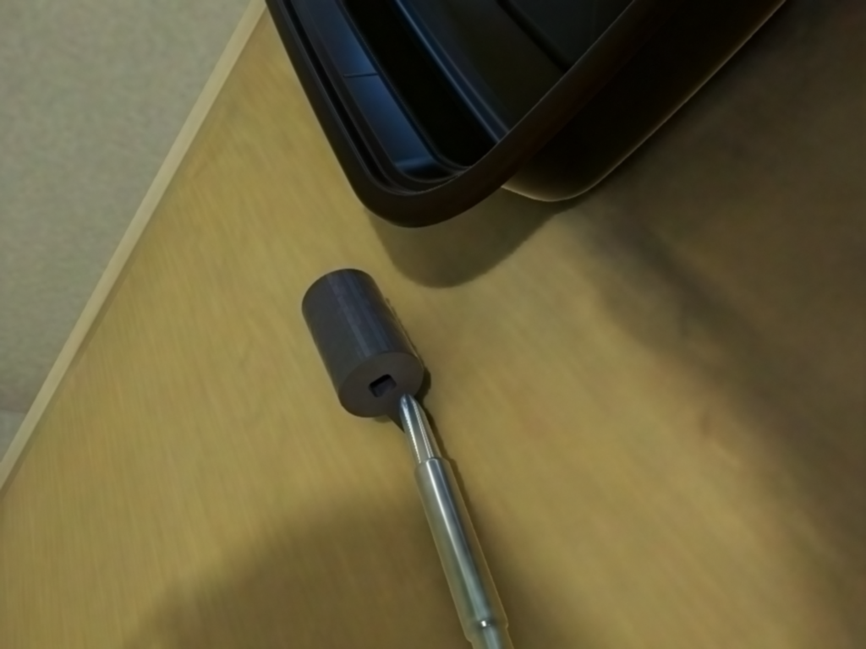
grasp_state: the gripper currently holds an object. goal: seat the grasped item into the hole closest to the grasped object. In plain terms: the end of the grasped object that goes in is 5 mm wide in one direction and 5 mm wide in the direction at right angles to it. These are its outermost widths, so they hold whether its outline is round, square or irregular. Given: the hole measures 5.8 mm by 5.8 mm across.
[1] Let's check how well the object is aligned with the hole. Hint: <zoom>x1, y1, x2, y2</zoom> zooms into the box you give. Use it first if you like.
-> <zoom>330, 360, 480, 510</zoom>
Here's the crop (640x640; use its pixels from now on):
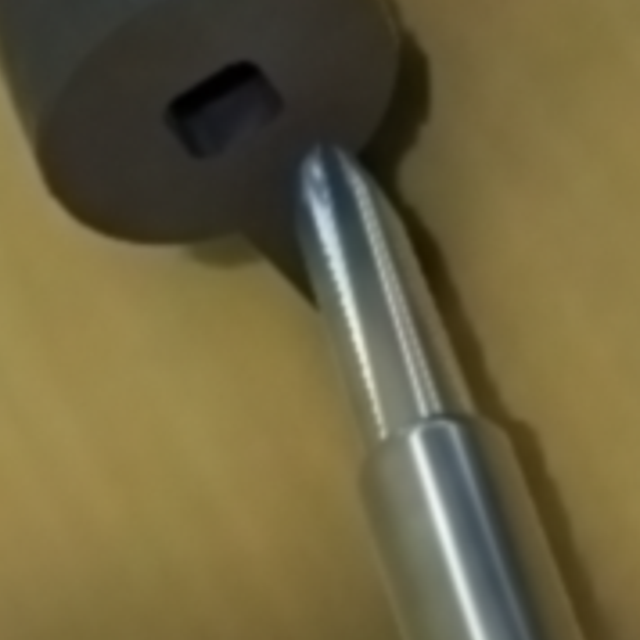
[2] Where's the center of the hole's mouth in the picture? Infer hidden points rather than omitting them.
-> (223, 110)
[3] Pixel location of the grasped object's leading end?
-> (320, 144)
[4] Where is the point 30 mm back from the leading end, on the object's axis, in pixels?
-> (480, 606)
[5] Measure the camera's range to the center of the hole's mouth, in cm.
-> 17.2 cm
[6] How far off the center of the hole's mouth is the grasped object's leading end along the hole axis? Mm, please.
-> 2.6 mm
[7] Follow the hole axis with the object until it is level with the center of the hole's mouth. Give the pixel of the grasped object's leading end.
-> (303, 111)
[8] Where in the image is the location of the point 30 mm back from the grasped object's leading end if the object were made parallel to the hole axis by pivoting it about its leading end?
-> (550, 587)
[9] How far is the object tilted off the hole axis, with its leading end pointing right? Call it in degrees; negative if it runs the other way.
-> 6
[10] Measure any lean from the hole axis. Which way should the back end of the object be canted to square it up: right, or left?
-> It should be canted right.
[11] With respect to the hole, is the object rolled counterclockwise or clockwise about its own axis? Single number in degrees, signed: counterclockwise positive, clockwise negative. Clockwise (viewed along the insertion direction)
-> 4
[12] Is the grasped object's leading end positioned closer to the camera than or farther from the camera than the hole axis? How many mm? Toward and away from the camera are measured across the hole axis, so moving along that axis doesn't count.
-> Farther, 3.0 mm
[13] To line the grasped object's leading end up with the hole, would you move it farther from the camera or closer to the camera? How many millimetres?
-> Closer, 3.0 mm
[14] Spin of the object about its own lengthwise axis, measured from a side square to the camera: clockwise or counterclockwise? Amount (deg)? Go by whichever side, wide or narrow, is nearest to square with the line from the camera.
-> Counterclockwise, 14 degrees
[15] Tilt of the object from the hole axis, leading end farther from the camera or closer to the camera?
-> Farther
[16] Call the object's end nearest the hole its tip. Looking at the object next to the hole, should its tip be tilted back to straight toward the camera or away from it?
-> Its tip should be tilted back toward the camera.
